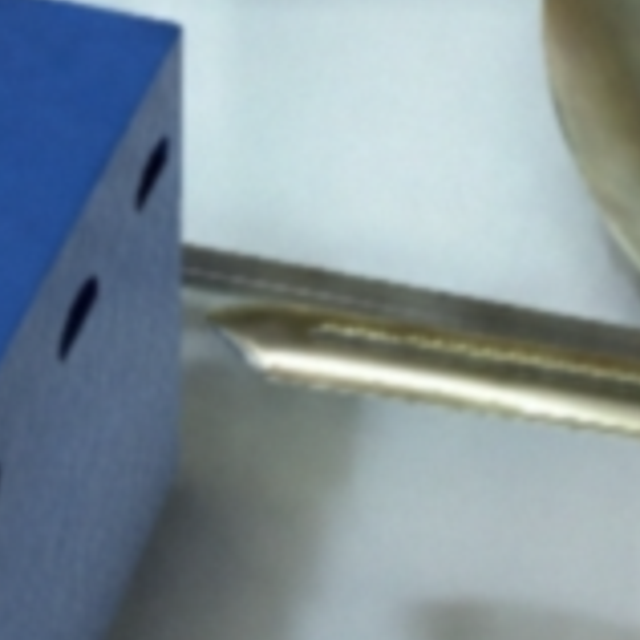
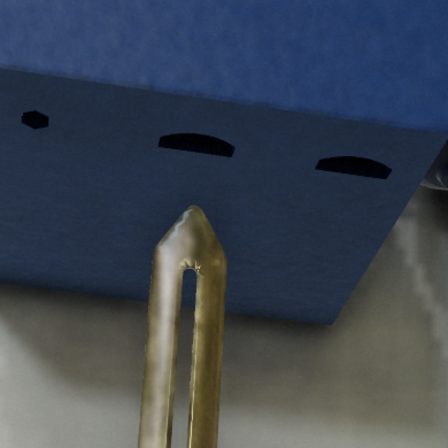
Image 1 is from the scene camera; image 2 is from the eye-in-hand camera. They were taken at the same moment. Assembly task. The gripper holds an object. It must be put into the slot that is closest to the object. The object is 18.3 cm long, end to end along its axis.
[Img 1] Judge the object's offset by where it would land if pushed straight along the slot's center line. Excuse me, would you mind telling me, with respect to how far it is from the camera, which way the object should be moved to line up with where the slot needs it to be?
Farther from the camera

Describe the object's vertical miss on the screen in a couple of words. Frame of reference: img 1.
Too far up
